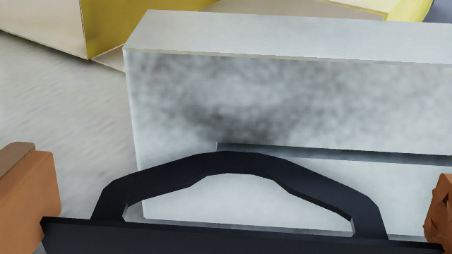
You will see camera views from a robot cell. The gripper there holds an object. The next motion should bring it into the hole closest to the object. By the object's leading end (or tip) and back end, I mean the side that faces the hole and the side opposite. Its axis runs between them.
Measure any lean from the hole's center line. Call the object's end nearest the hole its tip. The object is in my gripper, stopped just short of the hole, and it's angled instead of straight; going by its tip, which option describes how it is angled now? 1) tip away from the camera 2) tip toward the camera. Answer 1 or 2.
2
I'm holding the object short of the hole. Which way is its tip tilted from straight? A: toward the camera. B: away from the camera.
A
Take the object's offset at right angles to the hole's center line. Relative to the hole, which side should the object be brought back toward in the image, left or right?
Right
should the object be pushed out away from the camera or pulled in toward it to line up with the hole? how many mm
pushed out away from the camera, 4.1 mm
